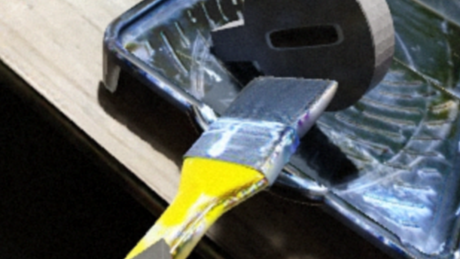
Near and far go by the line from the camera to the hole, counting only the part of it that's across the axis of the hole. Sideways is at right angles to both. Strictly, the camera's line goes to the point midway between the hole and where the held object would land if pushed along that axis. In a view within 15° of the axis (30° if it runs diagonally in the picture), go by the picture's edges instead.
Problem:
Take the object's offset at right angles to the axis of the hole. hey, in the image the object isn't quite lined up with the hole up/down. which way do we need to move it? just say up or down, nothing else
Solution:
up
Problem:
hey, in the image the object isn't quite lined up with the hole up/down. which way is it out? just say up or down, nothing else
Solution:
down
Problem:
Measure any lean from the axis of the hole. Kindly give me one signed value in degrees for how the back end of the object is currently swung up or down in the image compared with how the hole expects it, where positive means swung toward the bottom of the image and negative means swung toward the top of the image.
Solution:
+13°
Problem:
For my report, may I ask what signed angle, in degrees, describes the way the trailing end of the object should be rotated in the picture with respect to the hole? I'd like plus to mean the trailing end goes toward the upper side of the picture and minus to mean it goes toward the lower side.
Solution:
+13°
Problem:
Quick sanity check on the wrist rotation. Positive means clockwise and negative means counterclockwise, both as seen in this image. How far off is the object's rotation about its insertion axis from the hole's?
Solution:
9°
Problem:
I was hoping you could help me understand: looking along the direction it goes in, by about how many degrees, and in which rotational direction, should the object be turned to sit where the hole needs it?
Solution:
9° counterclockwise
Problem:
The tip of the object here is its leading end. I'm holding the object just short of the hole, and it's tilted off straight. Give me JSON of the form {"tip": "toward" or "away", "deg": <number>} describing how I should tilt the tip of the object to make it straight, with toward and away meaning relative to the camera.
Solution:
{"tip": "toward", "deg": 4}
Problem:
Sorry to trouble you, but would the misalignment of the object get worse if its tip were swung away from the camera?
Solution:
Yes
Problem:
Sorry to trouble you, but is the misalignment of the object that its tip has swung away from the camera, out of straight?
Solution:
Yes
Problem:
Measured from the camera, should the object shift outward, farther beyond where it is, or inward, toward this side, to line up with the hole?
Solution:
Outward
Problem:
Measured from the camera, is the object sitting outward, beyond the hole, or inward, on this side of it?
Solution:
Inward
